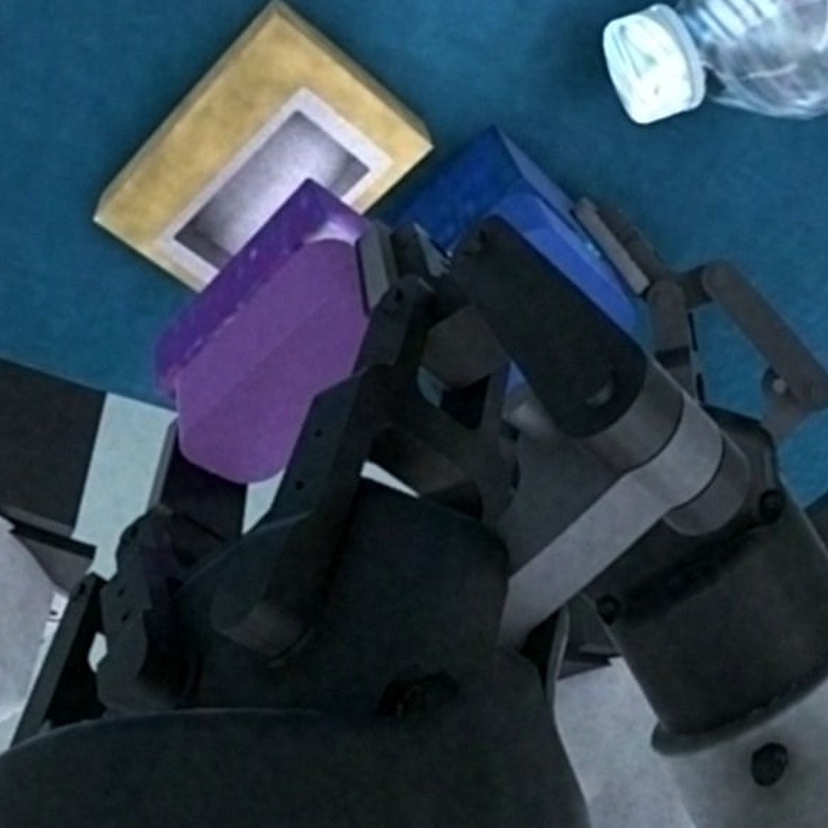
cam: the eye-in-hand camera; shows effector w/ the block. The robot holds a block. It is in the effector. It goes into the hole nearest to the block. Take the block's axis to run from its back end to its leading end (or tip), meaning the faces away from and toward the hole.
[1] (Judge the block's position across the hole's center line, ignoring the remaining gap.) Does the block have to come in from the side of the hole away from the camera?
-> No
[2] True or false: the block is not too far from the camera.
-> True
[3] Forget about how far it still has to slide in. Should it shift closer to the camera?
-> No
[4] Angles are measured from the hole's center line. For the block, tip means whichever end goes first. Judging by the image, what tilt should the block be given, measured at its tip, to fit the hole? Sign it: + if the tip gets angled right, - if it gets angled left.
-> 8°
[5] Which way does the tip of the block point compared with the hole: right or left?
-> Left
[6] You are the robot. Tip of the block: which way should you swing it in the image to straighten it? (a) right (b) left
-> a
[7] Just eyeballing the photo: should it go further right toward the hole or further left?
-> It should go further left.
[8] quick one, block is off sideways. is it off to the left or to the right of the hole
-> to the right
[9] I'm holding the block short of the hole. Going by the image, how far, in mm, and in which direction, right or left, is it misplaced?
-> 1.1 mm, right
